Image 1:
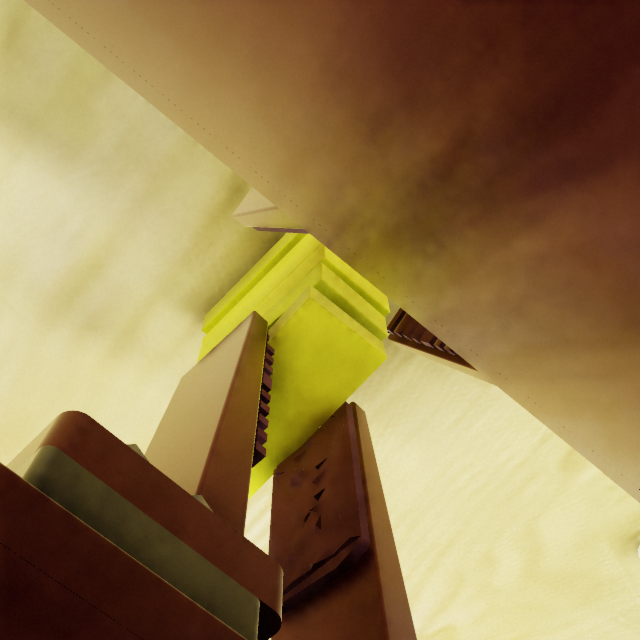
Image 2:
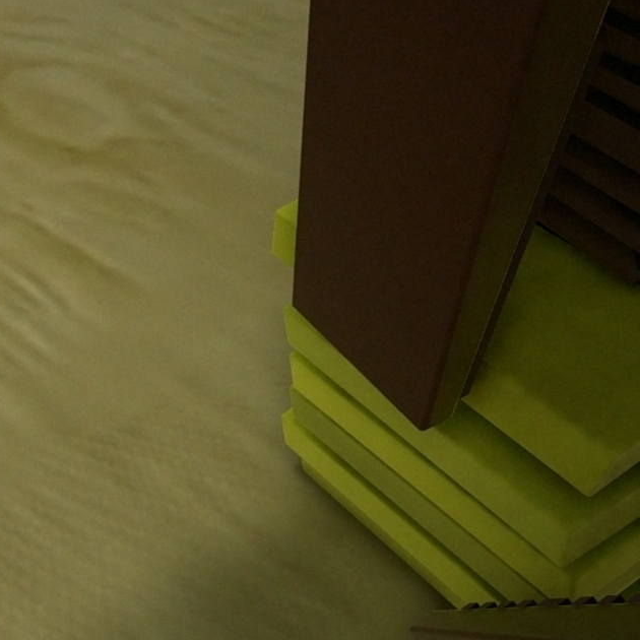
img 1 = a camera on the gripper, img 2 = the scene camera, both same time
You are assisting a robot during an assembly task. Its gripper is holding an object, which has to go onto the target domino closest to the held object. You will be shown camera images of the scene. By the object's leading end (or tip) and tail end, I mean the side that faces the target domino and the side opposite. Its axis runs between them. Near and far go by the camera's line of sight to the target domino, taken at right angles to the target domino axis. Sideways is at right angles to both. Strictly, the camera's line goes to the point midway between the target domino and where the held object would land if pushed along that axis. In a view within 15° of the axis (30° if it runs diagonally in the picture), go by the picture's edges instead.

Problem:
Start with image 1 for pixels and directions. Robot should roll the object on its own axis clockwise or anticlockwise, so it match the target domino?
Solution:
clockwise

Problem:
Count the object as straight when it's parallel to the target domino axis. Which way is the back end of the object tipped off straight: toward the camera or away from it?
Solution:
The back end is tipped toward the camera.

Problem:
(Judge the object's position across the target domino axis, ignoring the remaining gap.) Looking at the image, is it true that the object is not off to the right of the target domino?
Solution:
Yes
